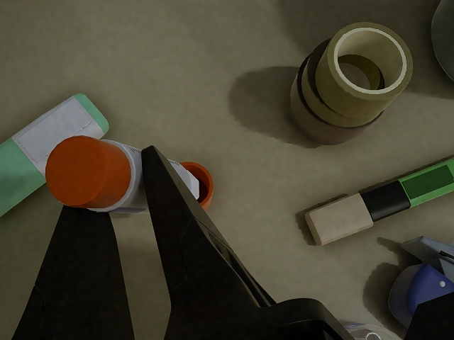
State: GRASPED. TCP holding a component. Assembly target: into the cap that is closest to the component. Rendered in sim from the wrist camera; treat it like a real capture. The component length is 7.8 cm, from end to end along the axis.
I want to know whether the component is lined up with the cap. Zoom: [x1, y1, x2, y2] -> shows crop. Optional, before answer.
[90, 100, 240, 250]
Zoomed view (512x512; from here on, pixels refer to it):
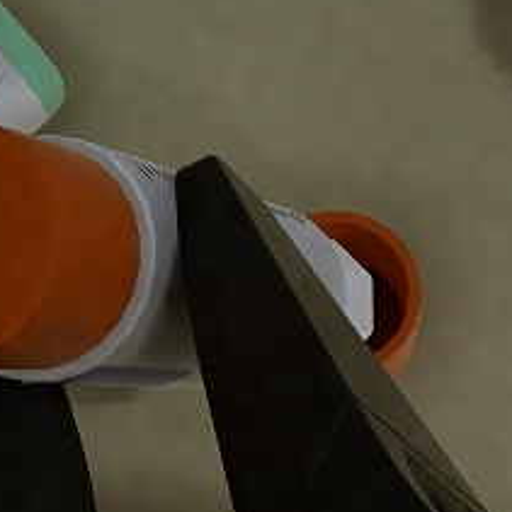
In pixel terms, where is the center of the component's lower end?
(309, 306)
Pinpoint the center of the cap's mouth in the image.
(335, 292)
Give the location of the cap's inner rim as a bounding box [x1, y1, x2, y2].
[261, 222, 408, 364]
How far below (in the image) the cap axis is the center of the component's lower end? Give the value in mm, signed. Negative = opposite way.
3.2
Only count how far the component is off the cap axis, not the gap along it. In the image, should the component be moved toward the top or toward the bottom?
Top
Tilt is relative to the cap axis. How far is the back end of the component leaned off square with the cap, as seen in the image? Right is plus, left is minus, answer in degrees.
-18°
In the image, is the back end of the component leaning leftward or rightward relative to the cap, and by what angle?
Leftward, 18°
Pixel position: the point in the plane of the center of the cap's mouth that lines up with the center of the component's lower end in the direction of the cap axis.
(310, 317)
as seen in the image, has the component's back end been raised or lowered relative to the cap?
it's been lowered.
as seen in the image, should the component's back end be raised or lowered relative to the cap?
it should be raised.
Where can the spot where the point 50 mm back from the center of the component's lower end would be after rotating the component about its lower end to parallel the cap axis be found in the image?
(297, 172)
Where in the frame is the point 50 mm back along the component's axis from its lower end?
(120, 272)
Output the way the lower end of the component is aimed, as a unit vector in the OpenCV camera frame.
[0.25, 0.10, 0.96]
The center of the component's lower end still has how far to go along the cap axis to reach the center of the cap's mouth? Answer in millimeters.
Hard to tell when looking along the axis: roughly 0 to 18 mm. A look from the side would settle it.
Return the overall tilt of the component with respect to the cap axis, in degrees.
21°
